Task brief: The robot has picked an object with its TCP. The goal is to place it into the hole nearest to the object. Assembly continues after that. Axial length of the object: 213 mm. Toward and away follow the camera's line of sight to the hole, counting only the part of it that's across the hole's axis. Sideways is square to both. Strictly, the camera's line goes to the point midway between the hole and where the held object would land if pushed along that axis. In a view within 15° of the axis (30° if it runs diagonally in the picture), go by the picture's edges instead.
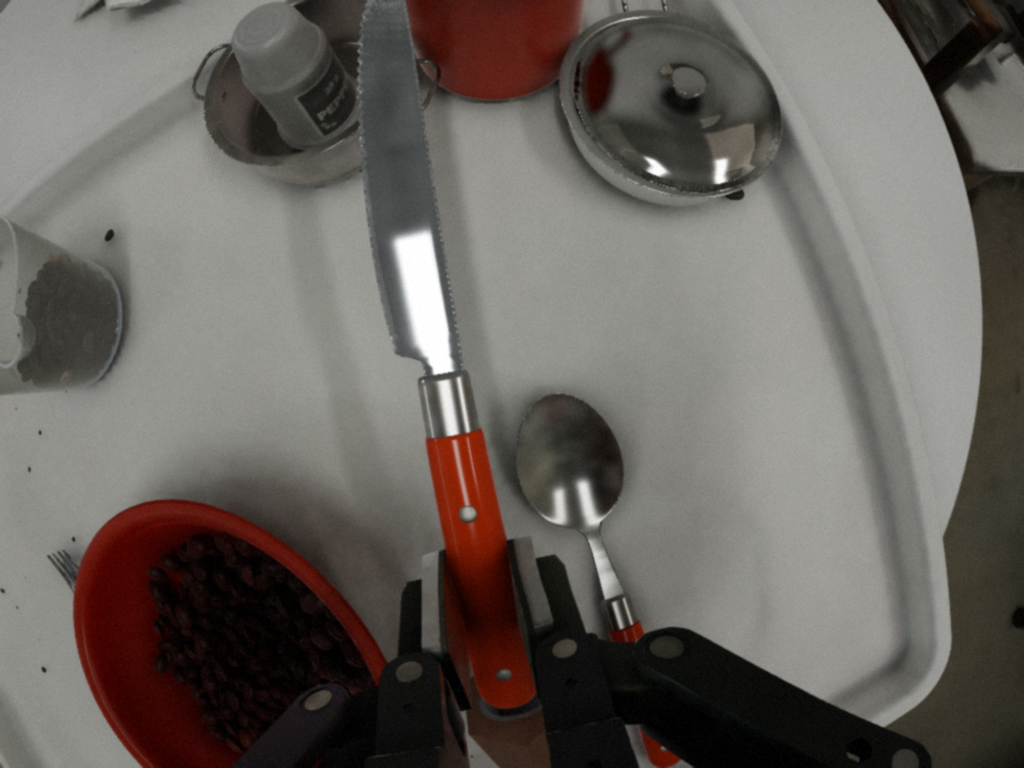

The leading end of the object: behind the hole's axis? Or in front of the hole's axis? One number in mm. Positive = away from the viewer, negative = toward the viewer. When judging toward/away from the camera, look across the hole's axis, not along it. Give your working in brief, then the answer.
Leading end at [512, 702], hole at [516, 693]
Gap along the axis ≈ 11.6 mm
Pushed straight in, it lands at [523, 718]
Its miss has a component of 25.2 px toward the viewer
Scale that way ≈ 2.47 px/mm
Offset = 25.2 / 2.47 = 10.2 mm
So: -10.2

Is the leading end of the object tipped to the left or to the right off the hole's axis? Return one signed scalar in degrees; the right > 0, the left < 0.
-14

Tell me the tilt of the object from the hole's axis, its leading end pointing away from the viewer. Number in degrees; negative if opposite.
-12

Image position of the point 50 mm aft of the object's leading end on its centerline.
[480, 565]

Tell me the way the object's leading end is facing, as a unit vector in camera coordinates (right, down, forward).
[0.17, 0.98, 0.14]

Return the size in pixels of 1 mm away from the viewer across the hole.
2.4

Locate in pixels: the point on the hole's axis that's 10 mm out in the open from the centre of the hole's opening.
[507, 679]
